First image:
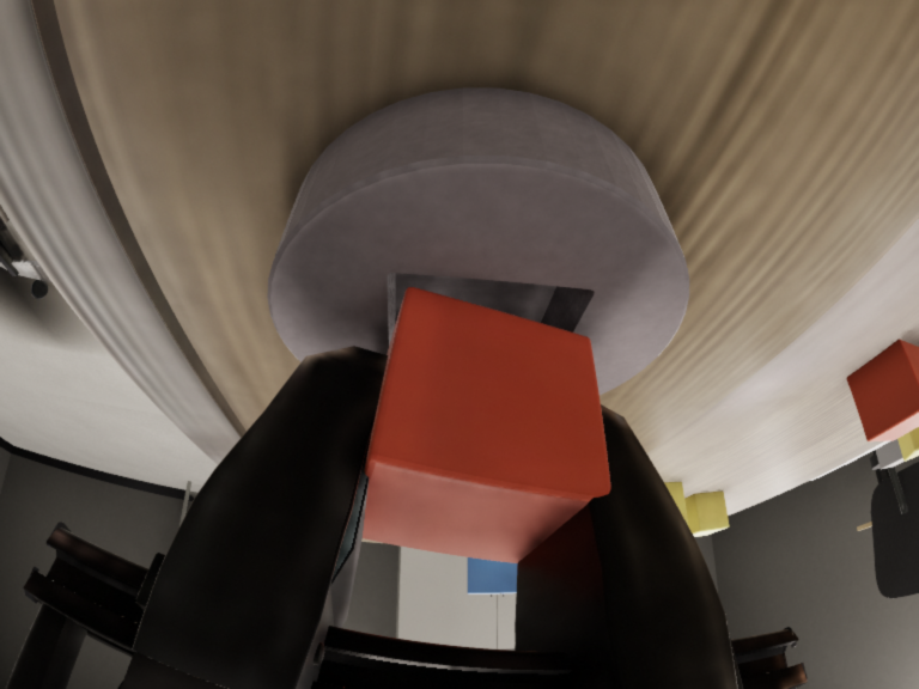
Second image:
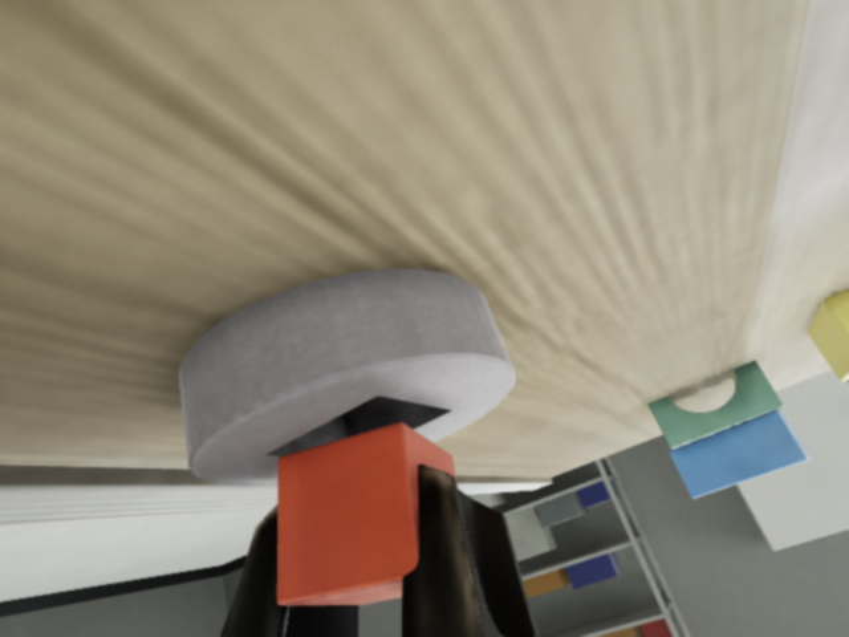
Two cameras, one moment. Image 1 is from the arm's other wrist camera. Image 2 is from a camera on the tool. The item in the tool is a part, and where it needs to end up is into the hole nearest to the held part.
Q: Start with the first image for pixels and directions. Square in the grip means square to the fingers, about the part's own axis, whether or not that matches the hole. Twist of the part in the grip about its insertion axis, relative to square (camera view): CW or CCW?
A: CW
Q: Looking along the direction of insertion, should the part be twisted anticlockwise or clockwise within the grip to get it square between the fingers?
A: anticlockwise
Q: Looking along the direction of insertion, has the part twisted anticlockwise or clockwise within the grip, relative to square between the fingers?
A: clockwise
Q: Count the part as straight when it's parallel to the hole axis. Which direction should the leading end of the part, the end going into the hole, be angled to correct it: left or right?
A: left
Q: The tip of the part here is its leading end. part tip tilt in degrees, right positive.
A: 3.3
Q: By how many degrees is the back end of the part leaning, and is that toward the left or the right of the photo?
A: 3.3°, toward the left.
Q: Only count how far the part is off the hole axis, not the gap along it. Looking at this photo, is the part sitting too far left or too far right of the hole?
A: It's sitting too far left.
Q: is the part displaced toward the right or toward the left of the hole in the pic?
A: toward the left
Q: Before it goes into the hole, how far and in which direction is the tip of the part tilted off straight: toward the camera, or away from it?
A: 10.3° away from the camera
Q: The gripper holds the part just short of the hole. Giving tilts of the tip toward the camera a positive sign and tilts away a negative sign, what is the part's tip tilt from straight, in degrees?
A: -10.3°
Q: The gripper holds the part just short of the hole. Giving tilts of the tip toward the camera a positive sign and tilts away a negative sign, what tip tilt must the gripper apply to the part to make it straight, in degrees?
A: +10.3°
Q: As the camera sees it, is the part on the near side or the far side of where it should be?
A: the far side
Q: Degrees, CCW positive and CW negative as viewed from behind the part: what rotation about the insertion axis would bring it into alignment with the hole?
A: 10.4°
